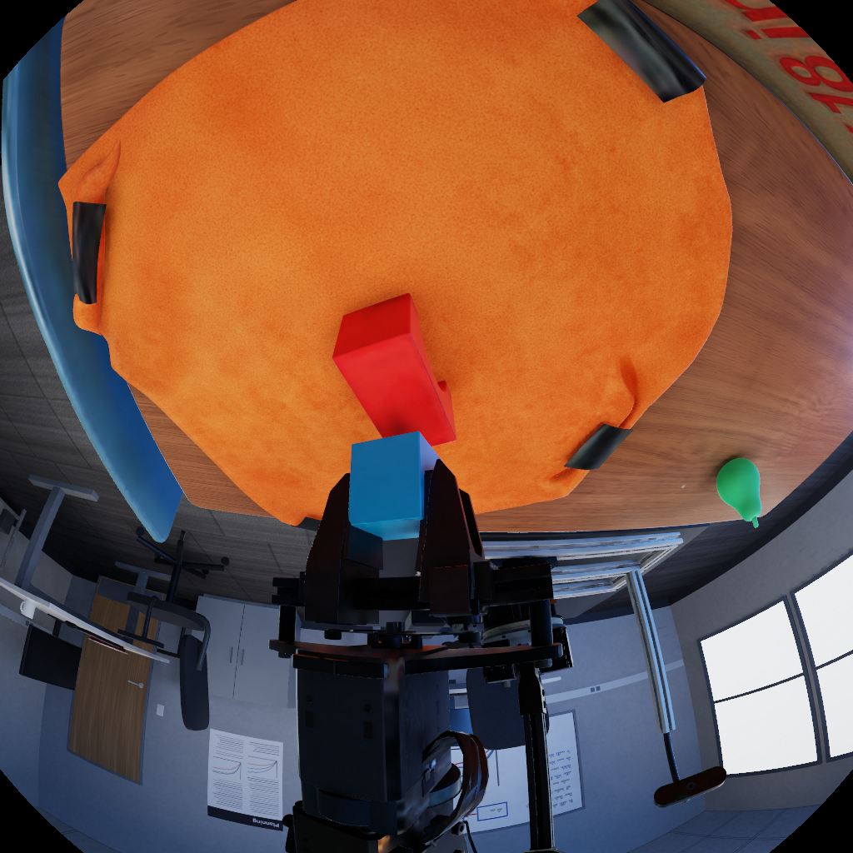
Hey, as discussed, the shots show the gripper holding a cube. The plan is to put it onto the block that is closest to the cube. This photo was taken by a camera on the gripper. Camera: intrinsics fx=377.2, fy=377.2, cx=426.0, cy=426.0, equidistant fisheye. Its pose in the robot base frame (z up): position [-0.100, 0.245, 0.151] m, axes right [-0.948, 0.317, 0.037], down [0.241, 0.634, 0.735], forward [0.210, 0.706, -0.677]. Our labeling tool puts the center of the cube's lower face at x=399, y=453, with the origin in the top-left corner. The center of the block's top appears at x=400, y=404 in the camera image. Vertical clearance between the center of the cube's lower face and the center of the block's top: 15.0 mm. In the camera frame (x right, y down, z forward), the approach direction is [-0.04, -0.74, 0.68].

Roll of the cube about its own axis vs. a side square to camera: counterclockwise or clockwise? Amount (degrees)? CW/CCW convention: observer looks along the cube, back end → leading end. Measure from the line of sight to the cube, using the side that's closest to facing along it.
Counterclockwise, 22 deg
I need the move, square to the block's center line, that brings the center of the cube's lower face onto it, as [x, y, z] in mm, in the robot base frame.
[-4.3, -10.3, 0.0]
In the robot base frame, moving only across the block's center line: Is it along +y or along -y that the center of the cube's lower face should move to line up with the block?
-y
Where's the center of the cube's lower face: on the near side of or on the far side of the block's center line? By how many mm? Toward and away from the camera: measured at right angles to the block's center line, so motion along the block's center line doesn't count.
Far side, 11.1 mm
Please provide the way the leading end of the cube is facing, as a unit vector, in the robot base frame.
[-0.08, -0.24, -0.97]
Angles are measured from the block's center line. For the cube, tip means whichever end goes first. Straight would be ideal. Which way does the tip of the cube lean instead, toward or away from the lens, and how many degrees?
Toward the lens, 15°
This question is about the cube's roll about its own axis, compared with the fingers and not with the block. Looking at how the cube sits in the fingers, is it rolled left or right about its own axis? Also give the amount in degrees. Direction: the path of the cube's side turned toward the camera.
Right, 1 deg
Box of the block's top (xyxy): [330, 332, 457, 456]
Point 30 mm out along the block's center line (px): x=399, y=468
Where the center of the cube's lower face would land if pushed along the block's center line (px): x=399, y=424
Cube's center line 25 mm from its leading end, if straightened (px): x=399, y=511
